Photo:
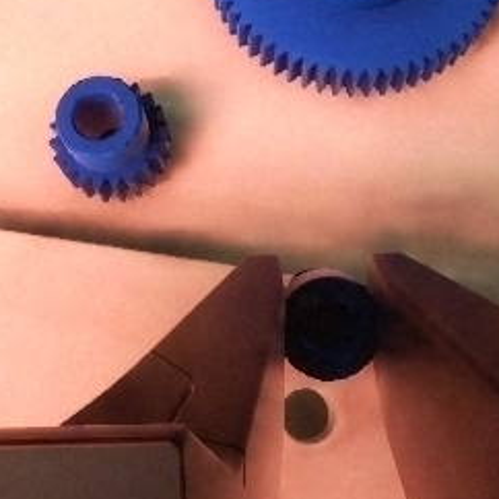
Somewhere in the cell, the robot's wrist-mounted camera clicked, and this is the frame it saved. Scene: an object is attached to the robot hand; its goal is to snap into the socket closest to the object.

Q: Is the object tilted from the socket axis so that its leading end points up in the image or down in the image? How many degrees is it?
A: up, 15°

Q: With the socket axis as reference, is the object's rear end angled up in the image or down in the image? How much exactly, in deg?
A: down, 15°

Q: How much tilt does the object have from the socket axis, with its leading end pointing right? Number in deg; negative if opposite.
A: -1

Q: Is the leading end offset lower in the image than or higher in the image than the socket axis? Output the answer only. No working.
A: higher

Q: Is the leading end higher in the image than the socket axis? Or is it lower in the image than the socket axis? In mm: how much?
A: higher, 17.3 mm

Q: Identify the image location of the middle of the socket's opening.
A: x=308, y=414

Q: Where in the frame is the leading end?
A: x=311, y=295

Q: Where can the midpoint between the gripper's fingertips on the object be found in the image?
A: x=314, y=294

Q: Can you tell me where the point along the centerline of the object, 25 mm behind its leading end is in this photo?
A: x=327, y=324

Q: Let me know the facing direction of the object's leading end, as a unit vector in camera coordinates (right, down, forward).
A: [-0.02, 0.04, 1.00]

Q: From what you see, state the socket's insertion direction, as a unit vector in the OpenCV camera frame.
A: [0.00, 0.30, 0.95]

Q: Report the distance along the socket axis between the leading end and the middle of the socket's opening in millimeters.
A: Can't tell exactly when looking along the axis: probably 5 to 21 mm. A side view would help.

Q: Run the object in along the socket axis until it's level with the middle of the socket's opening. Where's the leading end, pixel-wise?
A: x=305, y=307

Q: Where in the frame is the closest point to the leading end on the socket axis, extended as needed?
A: x=315, y=415

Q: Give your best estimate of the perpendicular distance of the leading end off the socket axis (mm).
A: 17.3 mm
